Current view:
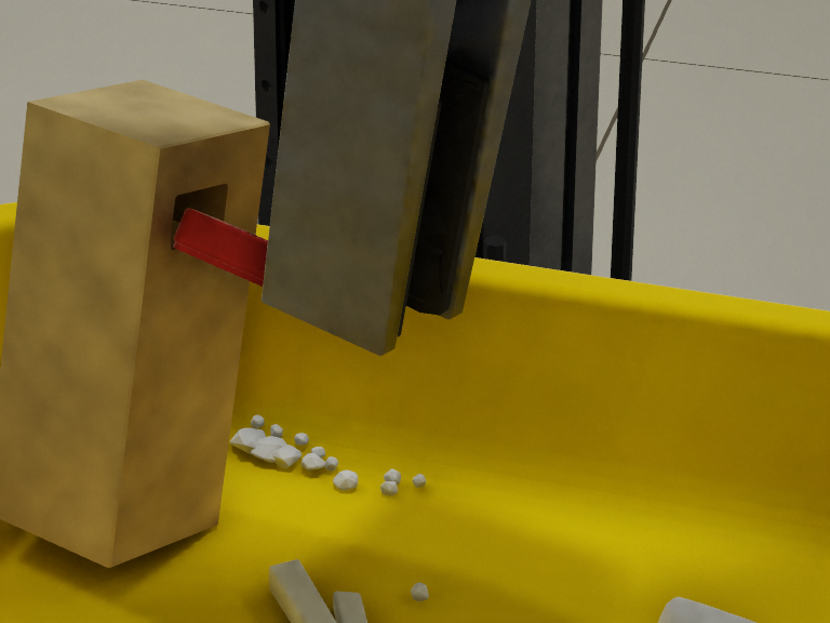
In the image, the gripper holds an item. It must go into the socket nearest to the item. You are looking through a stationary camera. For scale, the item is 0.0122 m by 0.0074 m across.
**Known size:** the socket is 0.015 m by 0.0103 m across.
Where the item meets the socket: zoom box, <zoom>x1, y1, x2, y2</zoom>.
<zoom>60, 80, 310, 330</zoom>
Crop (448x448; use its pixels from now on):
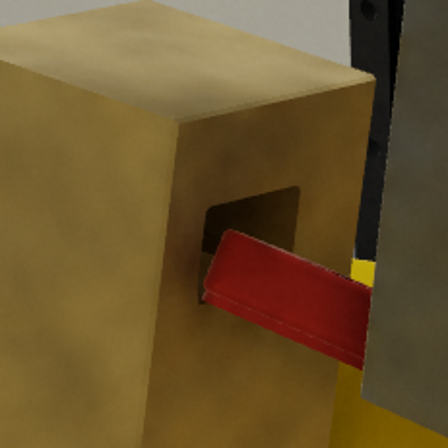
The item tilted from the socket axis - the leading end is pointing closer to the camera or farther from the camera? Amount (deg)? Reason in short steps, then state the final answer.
Leading end at (225, 266)
10 mm back along its center line: (304, 301)
If it were straight, that would be at (304, 295)
The difference has a component of 1.7 px farther from the camera
At about 5.81 px/mm, that's 1.7 / 5.81 = 0.3 mm
Its rear end leans asin(0.3 / 10) = 2° that way, so its leading end points closer to the camera
Answer: closer, 2°
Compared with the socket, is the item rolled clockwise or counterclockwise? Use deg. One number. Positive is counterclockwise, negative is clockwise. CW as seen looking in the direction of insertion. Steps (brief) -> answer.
Across its leading end, its midline runs from (211, 301) to (239, 232)
Matched to the socket, that would run from (219, 301) to (231, 231)
So it's rolled about 22° clockwise
Answer: -22
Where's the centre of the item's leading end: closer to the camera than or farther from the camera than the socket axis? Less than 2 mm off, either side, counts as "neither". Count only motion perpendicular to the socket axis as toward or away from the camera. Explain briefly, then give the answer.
Leading end at (225, 266), socket at (248, 244)
Gap along the axis ≈ 2.4 mm
Pushed straight in, it lands at (206, 260)
Its miss has a component of 33.9 px closer to the camera
Scale that way ≈ 5.86 px/mm
Offset = 33.9 / 5.86 = 5.8 mm
Answer: closer
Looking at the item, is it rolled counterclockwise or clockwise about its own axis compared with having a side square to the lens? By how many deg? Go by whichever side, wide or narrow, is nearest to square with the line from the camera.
counterclockwise, 2°
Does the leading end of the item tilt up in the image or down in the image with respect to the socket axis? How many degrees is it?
up, 3°
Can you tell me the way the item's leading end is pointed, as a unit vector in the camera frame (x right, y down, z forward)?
[-0.81, -0.35, 0.48]
